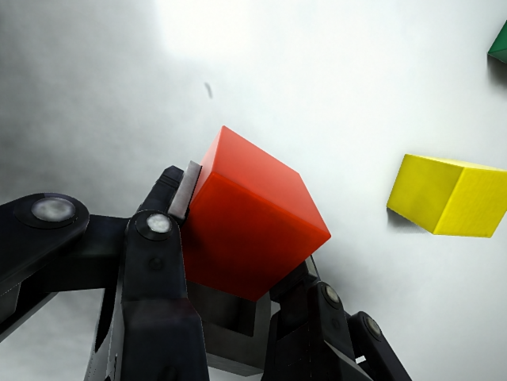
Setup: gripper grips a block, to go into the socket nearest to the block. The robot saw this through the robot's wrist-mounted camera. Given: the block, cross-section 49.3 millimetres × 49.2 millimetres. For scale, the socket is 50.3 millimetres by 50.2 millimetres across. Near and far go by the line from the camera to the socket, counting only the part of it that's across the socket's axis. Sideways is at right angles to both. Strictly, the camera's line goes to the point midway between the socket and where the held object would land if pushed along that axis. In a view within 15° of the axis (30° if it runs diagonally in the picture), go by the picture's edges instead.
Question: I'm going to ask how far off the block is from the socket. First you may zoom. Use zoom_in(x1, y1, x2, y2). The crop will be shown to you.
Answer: zoom_in(40, 50, 320, 330)
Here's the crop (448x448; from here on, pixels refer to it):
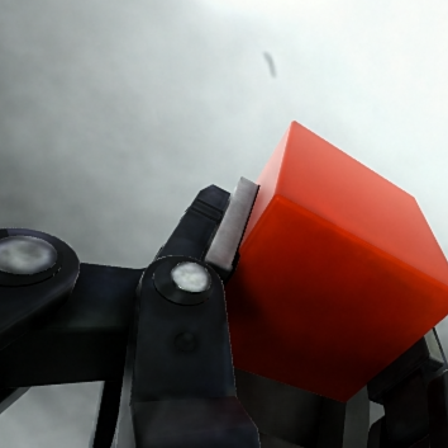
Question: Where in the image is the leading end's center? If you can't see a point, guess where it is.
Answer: (278, 309)
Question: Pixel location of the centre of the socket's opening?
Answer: (284, 348)
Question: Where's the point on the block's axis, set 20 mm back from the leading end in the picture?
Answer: (310, 269)
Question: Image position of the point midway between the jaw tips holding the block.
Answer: (316, 243)
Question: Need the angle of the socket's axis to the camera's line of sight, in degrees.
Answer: 34
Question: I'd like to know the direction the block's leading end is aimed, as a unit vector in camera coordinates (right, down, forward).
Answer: [-0.56, 0.71, 0.42]
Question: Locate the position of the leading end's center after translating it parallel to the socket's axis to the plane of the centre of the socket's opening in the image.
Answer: (269, 320)
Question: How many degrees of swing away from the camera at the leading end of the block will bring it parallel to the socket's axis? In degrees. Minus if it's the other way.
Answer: 10
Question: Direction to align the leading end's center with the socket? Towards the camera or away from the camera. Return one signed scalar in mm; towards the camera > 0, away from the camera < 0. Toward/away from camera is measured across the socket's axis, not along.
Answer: 3.1
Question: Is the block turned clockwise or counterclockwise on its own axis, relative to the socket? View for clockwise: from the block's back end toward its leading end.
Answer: counterclockwise
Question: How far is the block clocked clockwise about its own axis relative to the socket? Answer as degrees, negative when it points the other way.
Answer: -5
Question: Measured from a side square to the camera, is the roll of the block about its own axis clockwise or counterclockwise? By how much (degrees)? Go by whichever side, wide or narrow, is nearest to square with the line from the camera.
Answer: 23° counterclockwise
